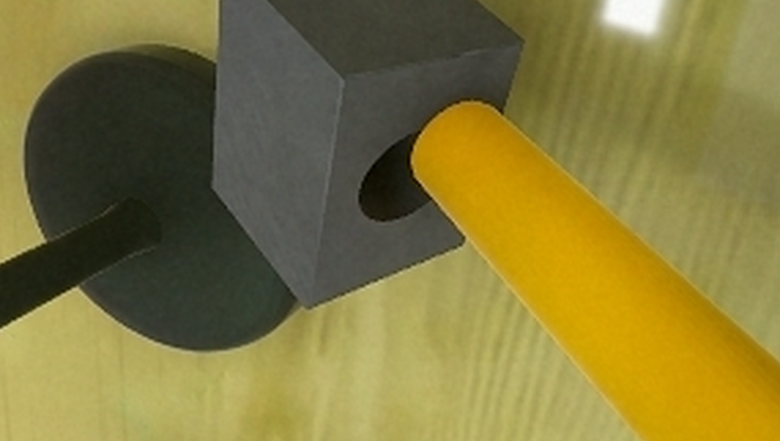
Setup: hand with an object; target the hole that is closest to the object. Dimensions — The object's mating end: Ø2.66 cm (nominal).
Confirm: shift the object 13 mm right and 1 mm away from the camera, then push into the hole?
Not yet. That move goes the wrong way. Shift the object 13 mm left and 1 mm away from the camera. Then guide it straight in.
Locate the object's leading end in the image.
[451, 139]
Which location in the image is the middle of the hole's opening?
[410, 175]
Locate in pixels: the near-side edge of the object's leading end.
[431, 116]
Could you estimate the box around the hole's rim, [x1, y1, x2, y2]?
[358, 128, 459, 221]
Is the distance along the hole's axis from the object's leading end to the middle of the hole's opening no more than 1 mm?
yes
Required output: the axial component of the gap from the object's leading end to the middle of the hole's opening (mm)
1 mm
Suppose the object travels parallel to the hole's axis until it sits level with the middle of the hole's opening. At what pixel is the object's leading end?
[449, 137]
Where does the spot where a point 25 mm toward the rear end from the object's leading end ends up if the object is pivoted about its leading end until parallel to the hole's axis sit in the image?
[518, 205]
